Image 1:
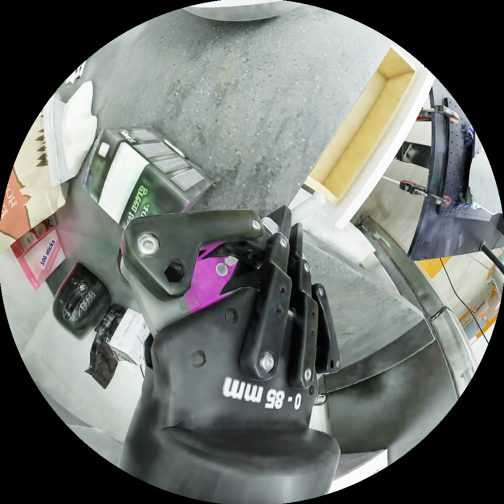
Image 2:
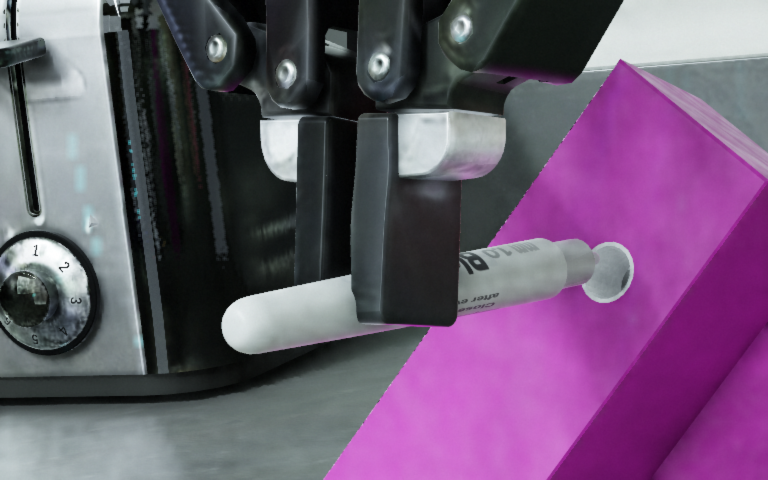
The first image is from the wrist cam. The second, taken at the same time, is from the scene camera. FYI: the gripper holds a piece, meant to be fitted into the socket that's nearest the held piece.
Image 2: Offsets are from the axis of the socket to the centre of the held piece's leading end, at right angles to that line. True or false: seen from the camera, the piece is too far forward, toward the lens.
True

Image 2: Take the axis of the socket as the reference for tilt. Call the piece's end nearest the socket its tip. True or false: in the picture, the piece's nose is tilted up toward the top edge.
True

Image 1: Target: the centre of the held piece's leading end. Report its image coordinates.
[223, 264]

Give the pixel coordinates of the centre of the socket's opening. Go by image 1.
[221, 269]

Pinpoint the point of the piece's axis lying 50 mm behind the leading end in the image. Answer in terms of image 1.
[265, 236]

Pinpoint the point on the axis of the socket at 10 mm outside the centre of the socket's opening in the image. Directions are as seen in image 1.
[227, 267]

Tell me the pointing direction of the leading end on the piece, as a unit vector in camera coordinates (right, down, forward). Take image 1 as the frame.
[-0.73, 0.48, 0.48]

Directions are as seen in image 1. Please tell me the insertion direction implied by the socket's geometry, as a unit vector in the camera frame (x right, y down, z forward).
[-0.62, 0.31, 0.73]

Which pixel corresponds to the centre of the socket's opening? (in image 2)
[607, 272]

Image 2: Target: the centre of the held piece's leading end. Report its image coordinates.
[597, 257]

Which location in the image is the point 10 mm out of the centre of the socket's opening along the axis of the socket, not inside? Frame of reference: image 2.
[580, 262]

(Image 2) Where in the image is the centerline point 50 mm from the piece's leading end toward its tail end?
[436, 288]

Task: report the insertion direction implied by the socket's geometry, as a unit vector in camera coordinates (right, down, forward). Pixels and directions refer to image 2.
[0.60, 0.20, 0.77]

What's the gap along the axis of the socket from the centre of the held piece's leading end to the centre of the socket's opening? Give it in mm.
11 mm

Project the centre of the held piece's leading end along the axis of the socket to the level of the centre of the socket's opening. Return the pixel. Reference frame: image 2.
[625, 268]

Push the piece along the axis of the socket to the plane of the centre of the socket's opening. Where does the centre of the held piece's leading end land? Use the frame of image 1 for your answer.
[218, 267]
